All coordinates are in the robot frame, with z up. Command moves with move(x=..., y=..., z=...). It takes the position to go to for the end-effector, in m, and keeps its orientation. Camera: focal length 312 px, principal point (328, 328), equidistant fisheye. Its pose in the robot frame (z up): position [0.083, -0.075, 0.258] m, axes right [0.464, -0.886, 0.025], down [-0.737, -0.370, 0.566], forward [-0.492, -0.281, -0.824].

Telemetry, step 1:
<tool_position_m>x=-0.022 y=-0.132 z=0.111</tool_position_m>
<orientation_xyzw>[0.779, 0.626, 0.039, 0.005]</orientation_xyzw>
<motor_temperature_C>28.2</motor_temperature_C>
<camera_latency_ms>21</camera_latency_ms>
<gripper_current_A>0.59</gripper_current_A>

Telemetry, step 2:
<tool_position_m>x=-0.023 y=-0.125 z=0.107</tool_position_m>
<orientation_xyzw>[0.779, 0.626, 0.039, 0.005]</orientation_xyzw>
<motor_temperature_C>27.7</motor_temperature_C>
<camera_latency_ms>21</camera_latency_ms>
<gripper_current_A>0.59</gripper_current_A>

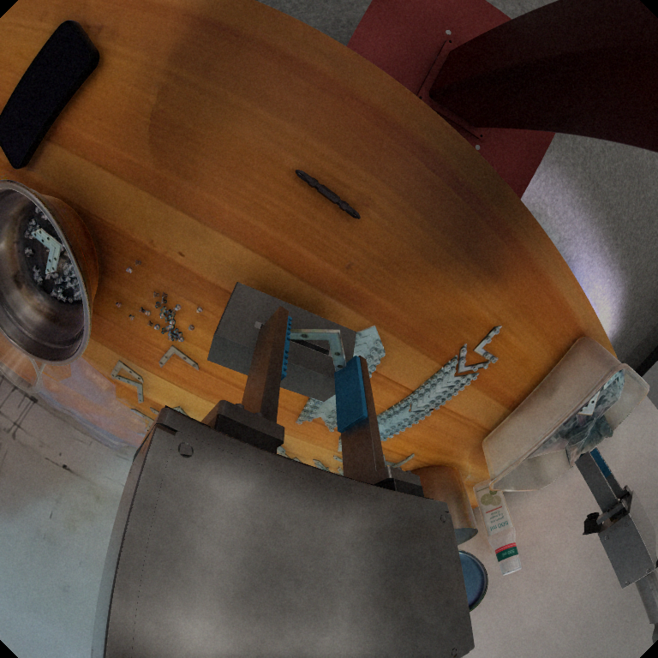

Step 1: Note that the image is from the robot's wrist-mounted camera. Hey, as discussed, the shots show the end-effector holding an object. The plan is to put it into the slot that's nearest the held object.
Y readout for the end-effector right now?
-0.125
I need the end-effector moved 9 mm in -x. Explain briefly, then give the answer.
Now at x=-0.023 y=-0.125 z=0.107
Move by x=-0.009 y=0.000 z=0.000
x: -0.023 - 0.009 = -0.032
y: -0.125 + 0.000 = -0.125
z: 0.107 + 0.000 = 0.107
Answer: move(x=-0.032, y=-0.125, z=0.107)
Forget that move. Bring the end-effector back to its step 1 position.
move(x=-0.022, y=-0.132, z=0.111)
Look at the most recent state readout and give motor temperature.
27.7 C
